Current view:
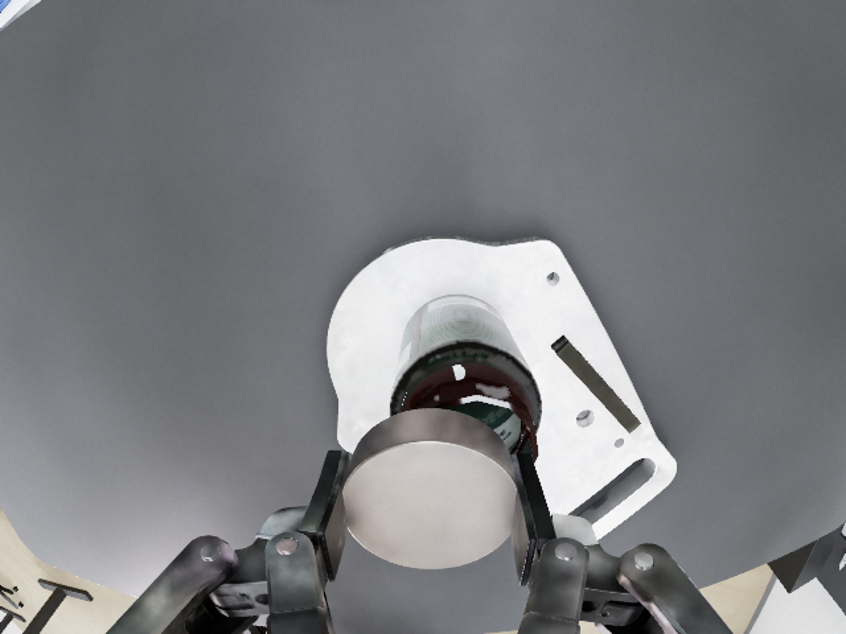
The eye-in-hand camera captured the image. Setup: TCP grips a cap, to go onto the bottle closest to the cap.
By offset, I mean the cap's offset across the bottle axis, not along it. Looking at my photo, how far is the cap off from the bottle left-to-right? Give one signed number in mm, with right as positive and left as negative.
-14.4 mm
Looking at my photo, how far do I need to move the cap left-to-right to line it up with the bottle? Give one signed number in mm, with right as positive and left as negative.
+14.4 mm
